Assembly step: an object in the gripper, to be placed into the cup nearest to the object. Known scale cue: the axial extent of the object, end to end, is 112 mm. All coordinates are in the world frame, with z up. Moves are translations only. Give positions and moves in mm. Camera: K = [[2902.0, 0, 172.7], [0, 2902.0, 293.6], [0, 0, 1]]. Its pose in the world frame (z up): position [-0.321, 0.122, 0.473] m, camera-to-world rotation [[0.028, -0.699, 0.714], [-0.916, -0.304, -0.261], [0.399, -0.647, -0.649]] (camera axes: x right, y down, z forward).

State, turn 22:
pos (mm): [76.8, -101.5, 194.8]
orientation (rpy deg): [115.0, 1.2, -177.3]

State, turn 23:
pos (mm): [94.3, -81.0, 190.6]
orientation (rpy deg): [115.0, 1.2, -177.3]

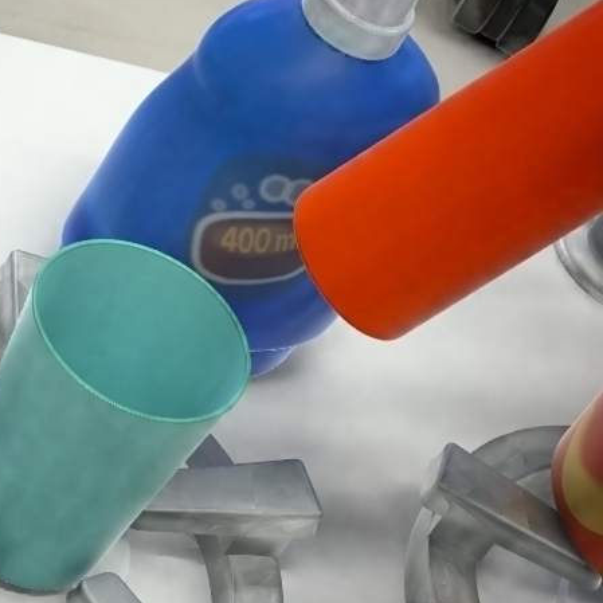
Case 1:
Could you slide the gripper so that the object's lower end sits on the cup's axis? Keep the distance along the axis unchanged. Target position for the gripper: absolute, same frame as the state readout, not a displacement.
[95.4, -51.2, 190.6]
